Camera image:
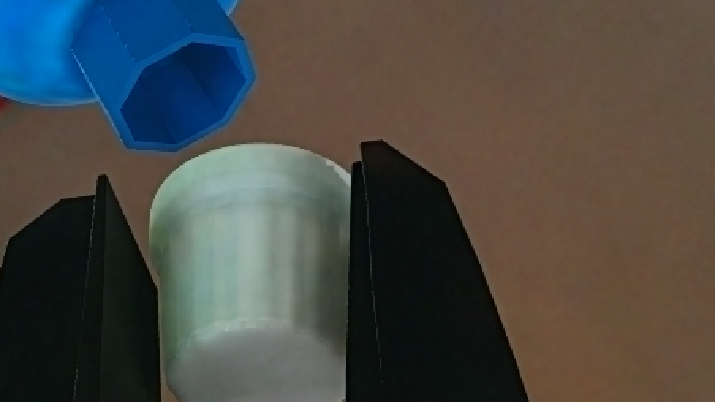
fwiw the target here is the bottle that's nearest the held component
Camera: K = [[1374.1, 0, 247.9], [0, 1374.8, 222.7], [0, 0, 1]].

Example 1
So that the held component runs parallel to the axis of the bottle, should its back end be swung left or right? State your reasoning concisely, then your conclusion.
Leading end at (260, 215)
20 mm back along its center line: (260, 353)
If it were straight, that would be at (342, 344)
The difference has a component of 74.0 px left
At about 9.16 px/mm, that's 74.0 / 9.16 = 8.1 mm
Its back end leans asin(8.1 / 20) = 24° that way, so its leading end points right
=> Right
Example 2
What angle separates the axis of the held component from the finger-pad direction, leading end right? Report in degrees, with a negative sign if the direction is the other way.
0
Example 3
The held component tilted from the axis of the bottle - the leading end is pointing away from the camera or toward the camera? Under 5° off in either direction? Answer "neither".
Away
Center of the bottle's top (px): (184, 94)
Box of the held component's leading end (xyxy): [151, 138, 370, 284]
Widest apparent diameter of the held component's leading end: 220 px
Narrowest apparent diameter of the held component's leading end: 146 px
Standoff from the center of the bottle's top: 21.5 mm
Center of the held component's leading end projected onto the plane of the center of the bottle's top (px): (183, 95)
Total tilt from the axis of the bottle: 27°
